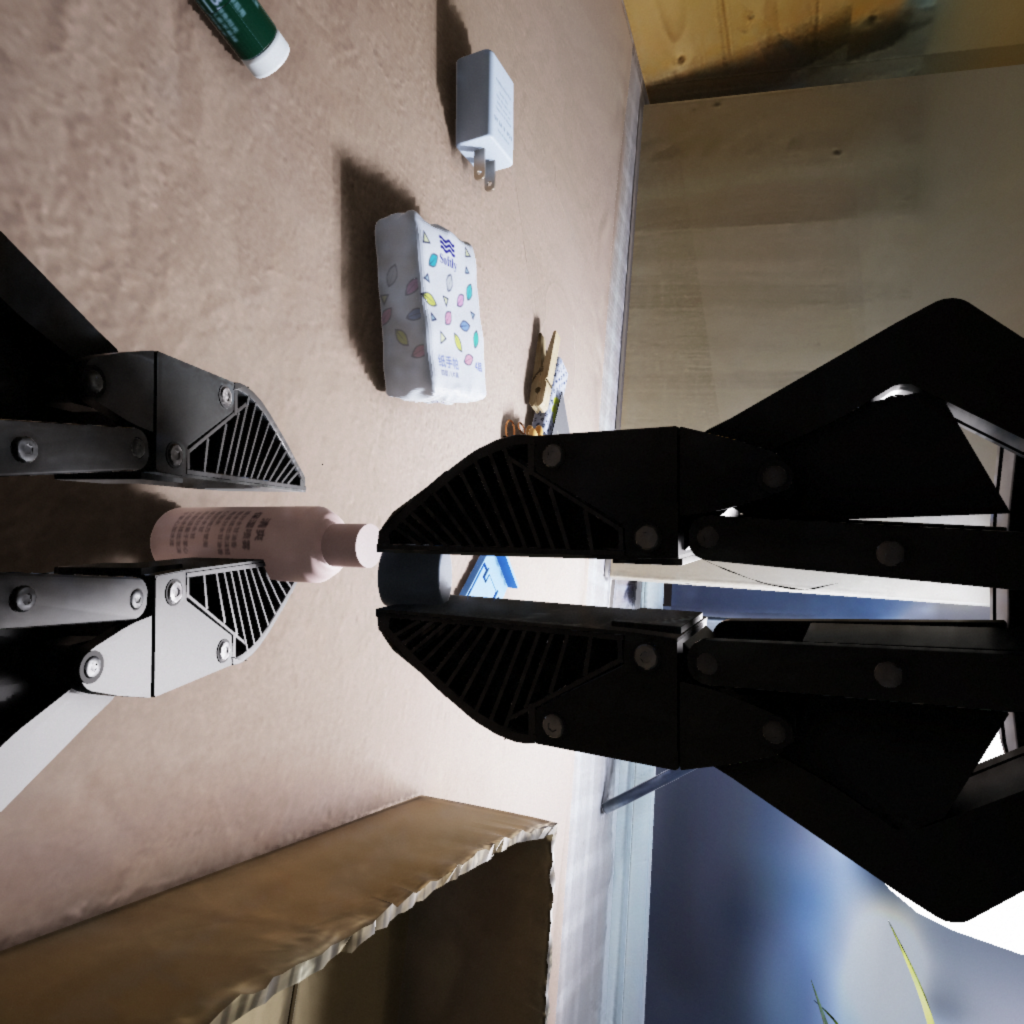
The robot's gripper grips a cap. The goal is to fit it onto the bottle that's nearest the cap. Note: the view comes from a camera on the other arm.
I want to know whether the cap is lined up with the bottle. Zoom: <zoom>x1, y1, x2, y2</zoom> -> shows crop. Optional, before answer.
<zoom>300, 470, 480, 650</zoom>
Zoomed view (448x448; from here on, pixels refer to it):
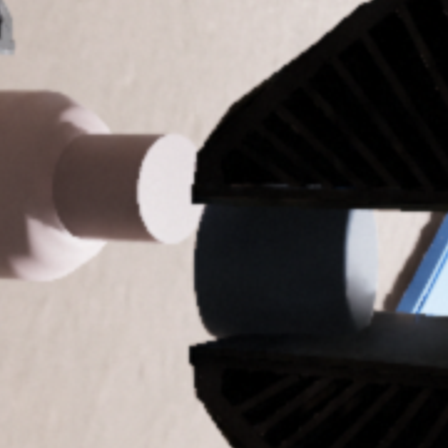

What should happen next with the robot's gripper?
Tilt the cap's tail end 17.3° to the near side, pivoting on its leading end. Move the cap 7 mm toward the top of the picture and 4 mm to the far side. Then slide it straight on.
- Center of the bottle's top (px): (173, 188)
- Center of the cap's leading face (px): (215, 263)
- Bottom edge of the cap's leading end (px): (214, 340)
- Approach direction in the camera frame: [-0.91, 0.00, 0.42]
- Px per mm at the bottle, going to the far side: 6.0

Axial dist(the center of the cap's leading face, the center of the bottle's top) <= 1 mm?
No
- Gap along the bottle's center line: 8 mm
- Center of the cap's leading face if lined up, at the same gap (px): (240, 190)
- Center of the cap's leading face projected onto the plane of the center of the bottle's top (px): (147, 260)
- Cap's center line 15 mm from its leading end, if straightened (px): (345, 269)
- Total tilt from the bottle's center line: 17.4°
